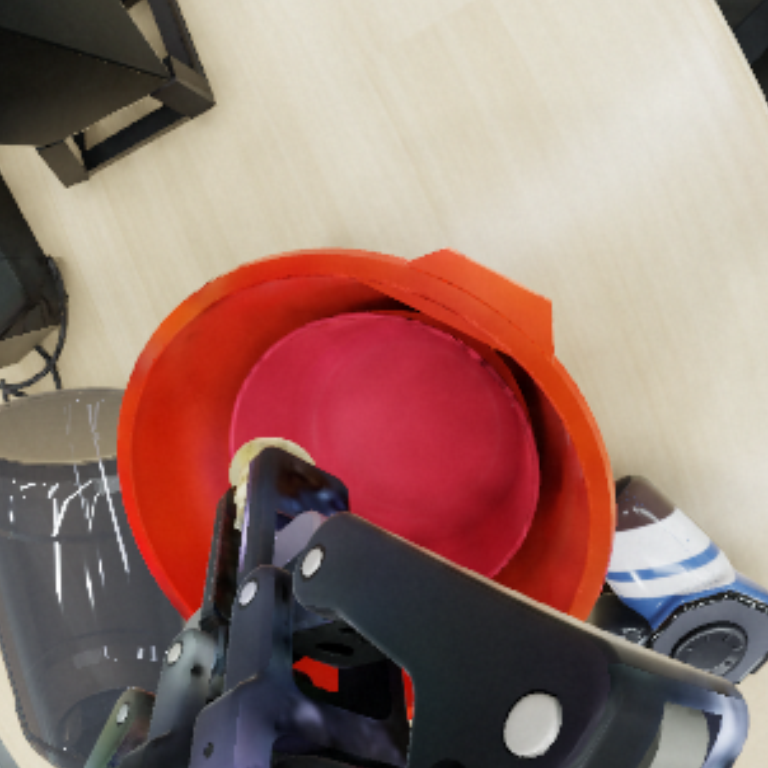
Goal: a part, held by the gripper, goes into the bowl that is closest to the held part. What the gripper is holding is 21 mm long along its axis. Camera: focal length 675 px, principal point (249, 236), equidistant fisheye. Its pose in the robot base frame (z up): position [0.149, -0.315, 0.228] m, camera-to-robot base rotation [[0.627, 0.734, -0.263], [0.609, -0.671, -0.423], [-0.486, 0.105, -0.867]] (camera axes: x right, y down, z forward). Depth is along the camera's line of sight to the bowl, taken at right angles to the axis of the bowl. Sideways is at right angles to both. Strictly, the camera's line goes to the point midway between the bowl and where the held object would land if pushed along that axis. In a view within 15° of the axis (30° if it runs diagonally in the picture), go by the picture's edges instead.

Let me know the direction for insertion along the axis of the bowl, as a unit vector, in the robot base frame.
[0.00, 0.00, -1.00]
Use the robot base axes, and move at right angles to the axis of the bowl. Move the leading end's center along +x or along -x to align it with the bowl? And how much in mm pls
+x, 20.7 mm
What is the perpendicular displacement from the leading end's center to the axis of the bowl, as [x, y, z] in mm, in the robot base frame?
[20.7, -11.4, 0.0]
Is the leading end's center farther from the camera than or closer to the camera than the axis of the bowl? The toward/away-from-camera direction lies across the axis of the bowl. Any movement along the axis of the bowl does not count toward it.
closer
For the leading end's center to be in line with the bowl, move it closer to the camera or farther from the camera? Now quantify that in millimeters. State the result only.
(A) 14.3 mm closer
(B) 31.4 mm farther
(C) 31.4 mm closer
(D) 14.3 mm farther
D
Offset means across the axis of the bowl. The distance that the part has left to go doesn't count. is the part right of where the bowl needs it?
no
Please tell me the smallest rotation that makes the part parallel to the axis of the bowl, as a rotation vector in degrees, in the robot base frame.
[7, -14, 0]
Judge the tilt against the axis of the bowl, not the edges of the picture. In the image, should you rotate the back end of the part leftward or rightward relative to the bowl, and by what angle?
Leftward, 15°
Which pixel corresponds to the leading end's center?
(274, 476)
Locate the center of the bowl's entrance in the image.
(331, 524)
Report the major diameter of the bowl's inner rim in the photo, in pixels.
482 px
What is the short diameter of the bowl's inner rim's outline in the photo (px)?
403 px
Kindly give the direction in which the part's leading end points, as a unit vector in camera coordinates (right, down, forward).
[0.24, -0.20, 0.95]
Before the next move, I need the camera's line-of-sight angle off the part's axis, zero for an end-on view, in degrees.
34 deg
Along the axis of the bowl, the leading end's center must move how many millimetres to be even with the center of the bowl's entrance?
20.5 mm
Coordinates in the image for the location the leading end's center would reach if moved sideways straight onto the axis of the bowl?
(298, 562)
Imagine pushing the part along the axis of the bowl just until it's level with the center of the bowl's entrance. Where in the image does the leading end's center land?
(310, 444)
